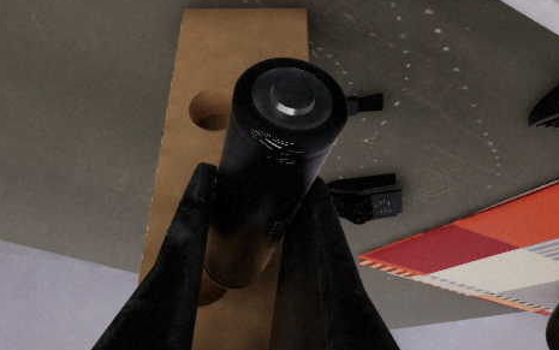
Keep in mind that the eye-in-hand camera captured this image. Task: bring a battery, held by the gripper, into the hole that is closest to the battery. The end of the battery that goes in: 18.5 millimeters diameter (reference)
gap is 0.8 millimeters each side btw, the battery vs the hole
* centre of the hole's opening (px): [198, 273]
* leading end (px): [232, 260]
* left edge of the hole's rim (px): [165, 279]
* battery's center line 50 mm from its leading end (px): [269, 161]
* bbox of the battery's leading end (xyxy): [201, 232, 263, 290]
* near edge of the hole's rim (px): [204, 306]
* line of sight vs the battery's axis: 23.3 deg
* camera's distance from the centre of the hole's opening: 12.8 cm
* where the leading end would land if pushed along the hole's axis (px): [232, 265]
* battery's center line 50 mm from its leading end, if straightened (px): [224, 169]
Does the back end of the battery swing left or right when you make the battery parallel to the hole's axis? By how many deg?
left, 9.8 deg
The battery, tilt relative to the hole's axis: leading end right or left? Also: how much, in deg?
left, 9.8 deg
